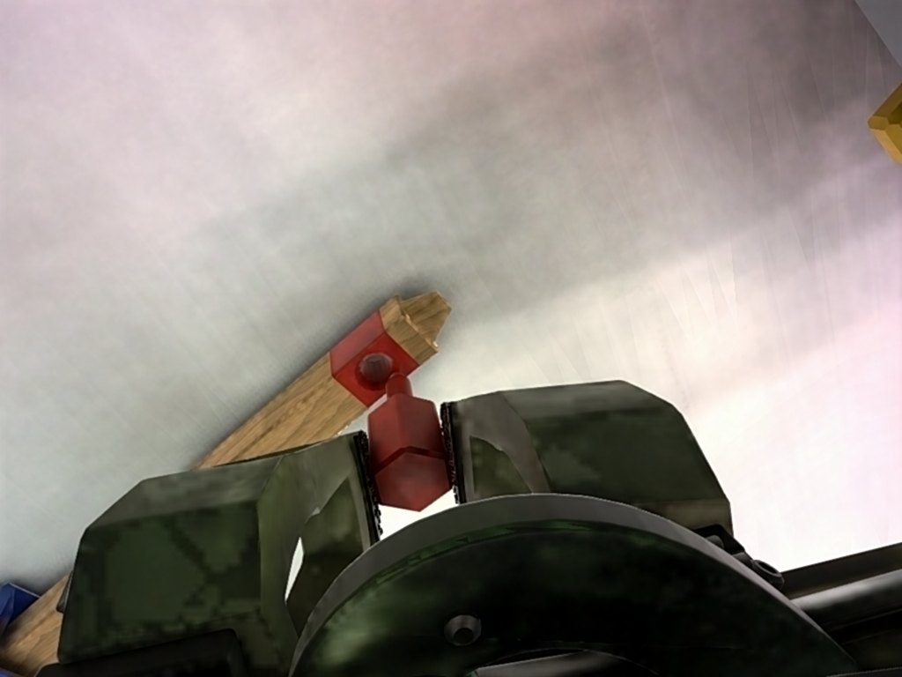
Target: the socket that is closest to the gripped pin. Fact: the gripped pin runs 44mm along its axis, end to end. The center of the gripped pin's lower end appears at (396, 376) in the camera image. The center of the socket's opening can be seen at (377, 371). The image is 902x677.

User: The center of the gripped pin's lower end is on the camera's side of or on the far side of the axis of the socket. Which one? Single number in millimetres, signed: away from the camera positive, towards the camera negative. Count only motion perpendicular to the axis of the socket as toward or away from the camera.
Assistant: 1

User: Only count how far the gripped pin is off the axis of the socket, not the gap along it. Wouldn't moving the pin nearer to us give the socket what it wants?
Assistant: Yes

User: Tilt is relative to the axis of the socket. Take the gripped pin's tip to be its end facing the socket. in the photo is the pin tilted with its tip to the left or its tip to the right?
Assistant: right

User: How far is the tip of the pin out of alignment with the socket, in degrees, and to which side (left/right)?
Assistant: 4 degrees, right

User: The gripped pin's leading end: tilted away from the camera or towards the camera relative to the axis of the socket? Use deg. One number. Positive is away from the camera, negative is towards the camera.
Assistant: 0

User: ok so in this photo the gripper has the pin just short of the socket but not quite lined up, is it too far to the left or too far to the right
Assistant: too far to the right

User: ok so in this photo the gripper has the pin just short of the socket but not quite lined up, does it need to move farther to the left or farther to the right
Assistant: farther to the left

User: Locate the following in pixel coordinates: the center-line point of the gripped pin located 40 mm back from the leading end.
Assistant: (411, 470)

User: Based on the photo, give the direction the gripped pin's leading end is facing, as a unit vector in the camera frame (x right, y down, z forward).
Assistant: [-0.16, -0.46, 0.87]

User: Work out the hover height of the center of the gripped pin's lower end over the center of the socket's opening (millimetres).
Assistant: 3 mm

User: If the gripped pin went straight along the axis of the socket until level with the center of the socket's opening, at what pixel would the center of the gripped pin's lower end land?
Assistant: (395, 370)
